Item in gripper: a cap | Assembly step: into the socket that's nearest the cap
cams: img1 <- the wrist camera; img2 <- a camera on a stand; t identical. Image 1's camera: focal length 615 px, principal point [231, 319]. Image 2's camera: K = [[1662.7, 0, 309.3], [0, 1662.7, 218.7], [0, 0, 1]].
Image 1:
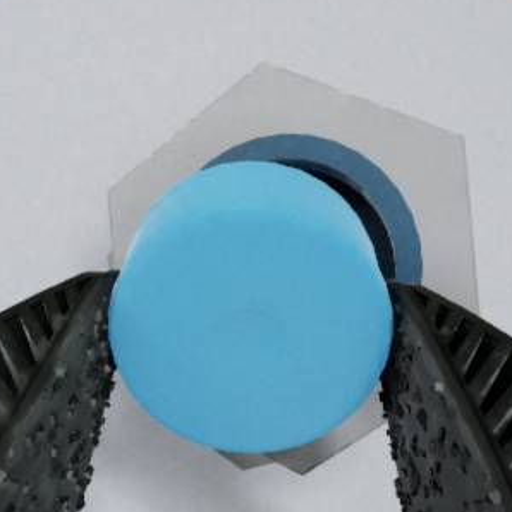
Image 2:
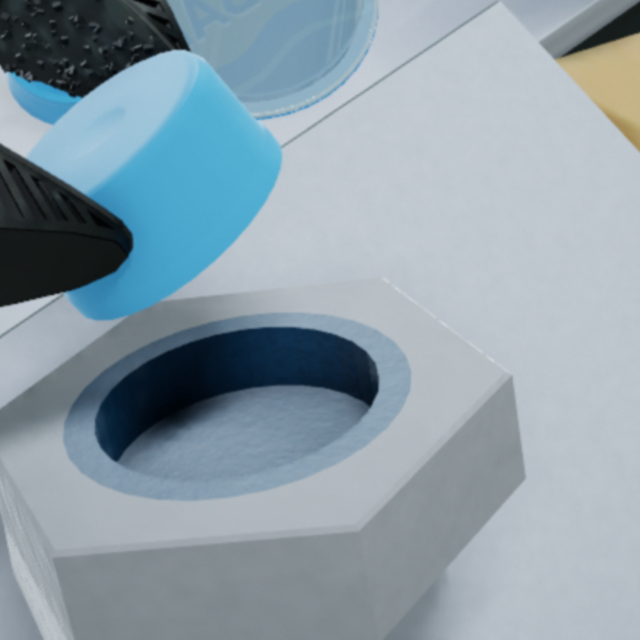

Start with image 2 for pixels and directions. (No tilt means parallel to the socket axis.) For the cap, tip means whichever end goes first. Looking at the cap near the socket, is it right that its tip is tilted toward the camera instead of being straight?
No
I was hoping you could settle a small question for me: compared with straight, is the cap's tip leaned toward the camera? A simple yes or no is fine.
No
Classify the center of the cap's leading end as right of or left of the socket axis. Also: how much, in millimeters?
Left, 2.9 mm
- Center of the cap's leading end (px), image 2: [176, 223]
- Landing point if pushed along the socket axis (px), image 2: [215, 398]
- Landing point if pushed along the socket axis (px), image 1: [281, 287]
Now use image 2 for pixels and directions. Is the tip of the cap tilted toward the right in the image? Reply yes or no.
yes
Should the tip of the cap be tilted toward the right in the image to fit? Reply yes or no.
no
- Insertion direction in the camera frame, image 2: [0.16, 0.90, 0.41]
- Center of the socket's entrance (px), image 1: [282, 269]
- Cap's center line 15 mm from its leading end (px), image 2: [102, 139]
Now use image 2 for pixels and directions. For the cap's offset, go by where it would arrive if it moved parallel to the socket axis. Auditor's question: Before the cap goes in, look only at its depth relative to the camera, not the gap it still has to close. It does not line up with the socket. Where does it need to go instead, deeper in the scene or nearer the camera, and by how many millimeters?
Nearer the camera, 1.1 mm
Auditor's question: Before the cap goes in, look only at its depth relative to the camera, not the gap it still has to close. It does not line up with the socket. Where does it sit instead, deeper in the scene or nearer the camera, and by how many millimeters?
Deeper in the scene, 1.1 mm
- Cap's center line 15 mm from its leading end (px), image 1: [249, 340]
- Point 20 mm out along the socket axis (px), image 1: [260, 265]
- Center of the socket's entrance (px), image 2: [236, 398]
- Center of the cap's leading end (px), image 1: [250, 286]
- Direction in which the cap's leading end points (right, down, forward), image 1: [0.03, -0.46, 0.89]
